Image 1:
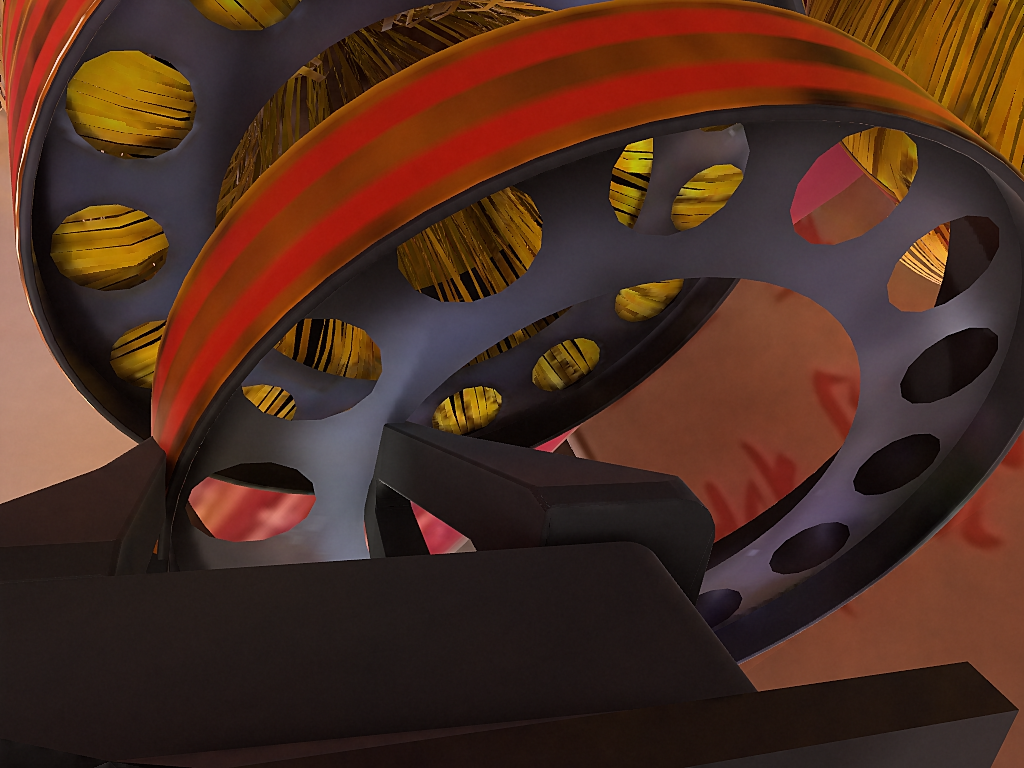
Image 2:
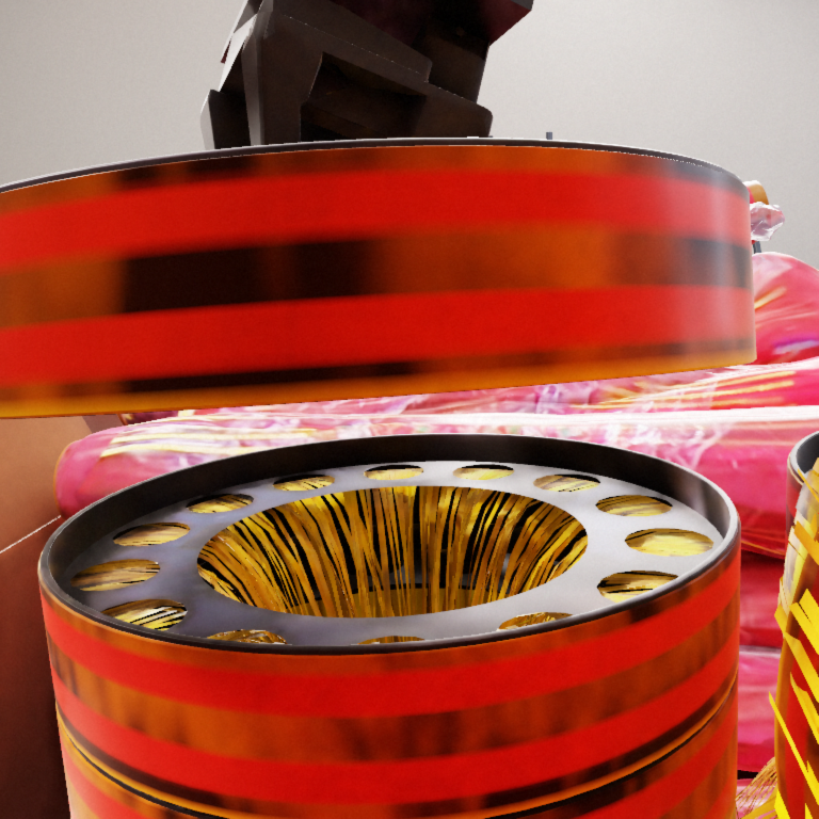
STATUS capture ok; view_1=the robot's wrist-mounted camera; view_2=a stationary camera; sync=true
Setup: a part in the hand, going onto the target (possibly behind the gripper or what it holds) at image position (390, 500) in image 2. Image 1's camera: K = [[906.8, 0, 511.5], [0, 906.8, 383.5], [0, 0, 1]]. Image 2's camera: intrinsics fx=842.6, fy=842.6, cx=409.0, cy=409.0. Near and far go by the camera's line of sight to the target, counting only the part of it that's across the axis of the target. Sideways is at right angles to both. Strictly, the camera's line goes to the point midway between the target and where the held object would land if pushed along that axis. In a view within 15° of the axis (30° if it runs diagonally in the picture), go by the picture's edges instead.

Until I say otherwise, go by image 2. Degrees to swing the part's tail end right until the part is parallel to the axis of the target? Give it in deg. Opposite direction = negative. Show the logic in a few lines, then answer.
Leading end at (353, 385)
30 mm back along its center line: (344, 249)
If it were straight, that would be at (344, 247)
The difference has a component of 0.7 px left
At about 4.59 px/mm, that's 0.7 / 4.59 = 0.2 mm
Its tail end leans asin(0.2 / 30) = 0° that way
So: 0
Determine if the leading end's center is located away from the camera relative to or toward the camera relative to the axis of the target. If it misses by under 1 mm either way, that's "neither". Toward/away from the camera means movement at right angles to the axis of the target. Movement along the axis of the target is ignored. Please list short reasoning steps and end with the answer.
Image 2: leading end at (353, 385), target at (390, 500)
Image 1: leading end at (582, 399), target at (465, 249)
Let g be the gap along the axis, d the offset away from image 2's camera, and s the offset to the right in image 2
s ≈ -7.0 mm
In image 2 it looks 26.0 mm out along the axis: 0.96 g + 0.28 d = 26.0
In image 1 it looks 38.4 mm out along the axis: 0.7 g - 0.58 d - 0.42 s = 38.4
Solving: g = 33.2 mm, d = -21.0 mm
So: Toward
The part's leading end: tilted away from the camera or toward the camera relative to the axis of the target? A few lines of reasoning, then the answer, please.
If it were straight, the part would be seen about 82° from end-on
It's seen about 89° from end-on
Its tail end leans 89 - 82 = 7° away from the camera, so its leading end points toward the camera
So: Toward
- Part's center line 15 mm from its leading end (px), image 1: (607, 453)
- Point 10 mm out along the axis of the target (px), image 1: (481, 280)
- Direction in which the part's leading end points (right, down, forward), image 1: [-0.27, -0.70, 0.67]
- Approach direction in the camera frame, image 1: [-0.37, -0.71, 0.59]
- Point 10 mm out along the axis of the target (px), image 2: (388, 462)
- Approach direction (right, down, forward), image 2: [0.06, 0.98, 0.18]
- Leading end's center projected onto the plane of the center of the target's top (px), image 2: (363, 528)
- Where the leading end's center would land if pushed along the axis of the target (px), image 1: (522, 293)
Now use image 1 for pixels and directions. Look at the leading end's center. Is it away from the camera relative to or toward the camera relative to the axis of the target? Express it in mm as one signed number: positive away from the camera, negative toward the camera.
+21.2
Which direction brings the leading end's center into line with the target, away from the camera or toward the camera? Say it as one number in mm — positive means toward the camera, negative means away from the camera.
+21.2
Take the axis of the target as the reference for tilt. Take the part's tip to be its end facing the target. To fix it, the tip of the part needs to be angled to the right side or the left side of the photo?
It needs to be angled to the left side.
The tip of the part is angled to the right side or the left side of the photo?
It is angled to the right side.
